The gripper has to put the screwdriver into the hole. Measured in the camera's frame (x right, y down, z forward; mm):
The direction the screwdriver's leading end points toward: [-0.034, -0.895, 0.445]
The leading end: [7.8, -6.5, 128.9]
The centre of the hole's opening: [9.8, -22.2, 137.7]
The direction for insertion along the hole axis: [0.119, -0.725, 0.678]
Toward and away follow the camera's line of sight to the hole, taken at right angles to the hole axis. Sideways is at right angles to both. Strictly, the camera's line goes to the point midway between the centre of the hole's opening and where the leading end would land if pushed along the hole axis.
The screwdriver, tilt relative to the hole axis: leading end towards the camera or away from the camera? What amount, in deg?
Towards, 17°
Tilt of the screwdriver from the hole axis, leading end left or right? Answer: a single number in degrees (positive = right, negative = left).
-9
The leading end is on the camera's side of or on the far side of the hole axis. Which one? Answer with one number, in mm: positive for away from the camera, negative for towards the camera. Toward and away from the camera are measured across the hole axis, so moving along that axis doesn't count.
4.3
